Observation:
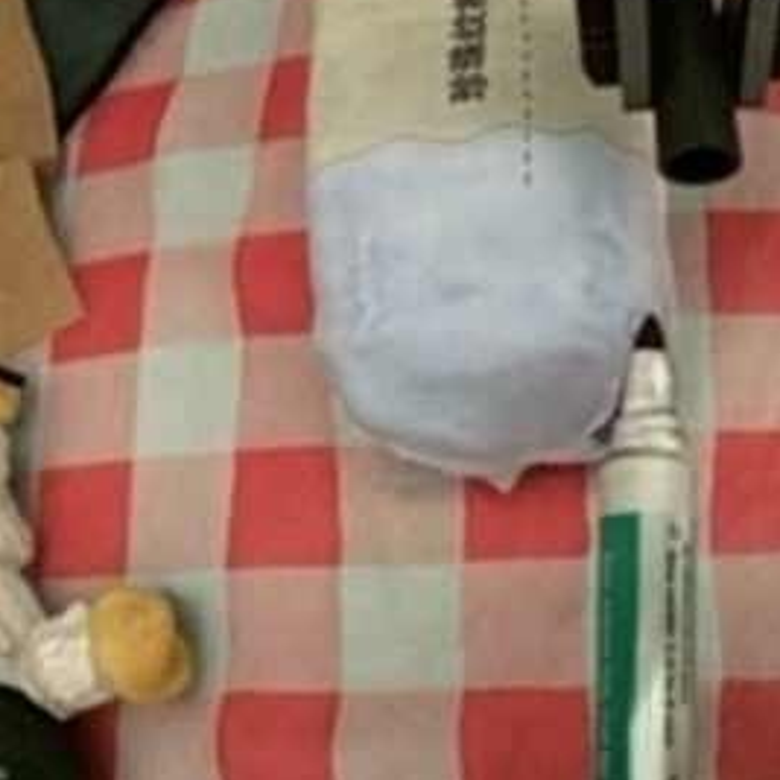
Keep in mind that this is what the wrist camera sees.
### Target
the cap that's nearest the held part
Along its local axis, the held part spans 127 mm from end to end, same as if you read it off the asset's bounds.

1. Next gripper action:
Swing the held part's tail end 5° right, pivoting on its leading end. Shift the held part 11.2 mm right and 8.0 mm to the far side. Then slide it straight in.

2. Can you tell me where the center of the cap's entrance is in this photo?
(700, 166)

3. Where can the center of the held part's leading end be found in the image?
(650, 315)

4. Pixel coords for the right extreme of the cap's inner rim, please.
(734, 163)

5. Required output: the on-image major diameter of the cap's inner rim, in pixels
69 px

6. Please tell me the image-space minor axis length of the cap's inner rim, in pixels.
33 px

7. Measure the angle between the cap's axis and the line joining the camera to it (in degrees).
60°

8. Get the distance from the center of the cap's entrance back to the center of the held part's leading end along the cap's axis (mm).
32.9 mm

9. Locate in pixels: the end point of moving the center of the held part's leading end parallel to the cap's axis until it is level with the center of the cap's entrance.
(636, 150)

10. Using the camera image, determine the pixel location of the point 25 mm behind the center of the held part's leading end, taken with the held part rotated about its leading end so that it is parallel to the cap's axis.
(662, 457)
